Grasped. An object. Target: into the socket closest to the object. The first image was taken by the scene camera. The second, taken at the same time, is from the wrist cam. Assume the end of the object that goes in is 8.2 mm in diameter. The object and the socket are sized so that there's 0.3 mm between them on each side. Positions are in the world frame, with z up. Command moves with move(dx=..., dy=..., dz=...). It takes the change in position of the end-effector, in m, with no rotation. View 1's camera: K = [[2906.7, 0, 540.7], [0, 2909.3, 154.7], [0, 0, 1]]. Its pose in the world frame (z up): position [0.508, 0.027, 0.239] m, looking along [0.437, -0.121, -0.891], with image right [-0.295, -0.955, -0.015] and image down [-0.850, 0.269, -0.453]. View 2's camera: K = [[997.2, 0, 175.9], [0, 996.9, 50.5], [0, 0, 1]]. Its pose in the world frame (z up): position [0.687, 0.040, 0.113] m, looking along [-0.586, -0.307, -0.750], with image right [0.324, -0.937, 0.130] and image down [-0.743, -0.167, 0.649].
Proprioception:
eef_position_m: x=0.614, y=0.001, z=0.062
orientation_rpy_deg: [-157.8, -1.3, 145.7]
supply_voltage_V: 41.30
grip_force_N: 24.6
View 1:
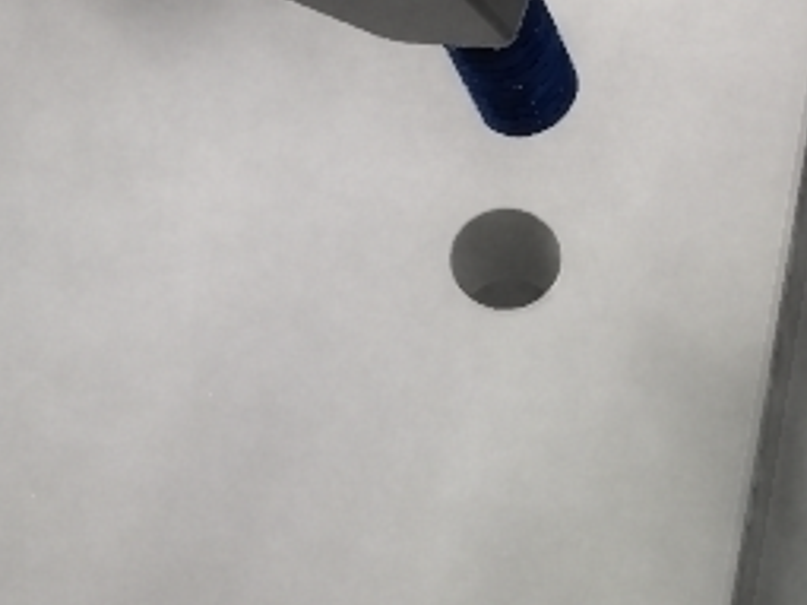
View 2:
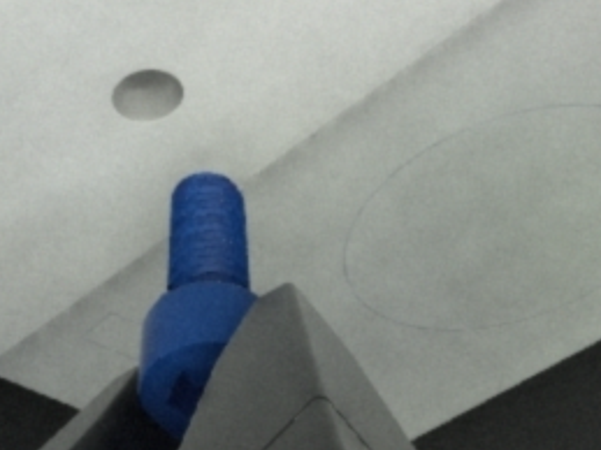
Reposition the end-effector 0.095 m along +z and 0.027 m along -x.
move(dx=-0.027, dy=0.000, dz=0.095)

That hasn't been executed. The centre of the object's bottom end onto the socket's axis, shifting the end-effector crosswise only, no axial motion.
move(dx=-0.004, dy=0.004, dz=0.000)
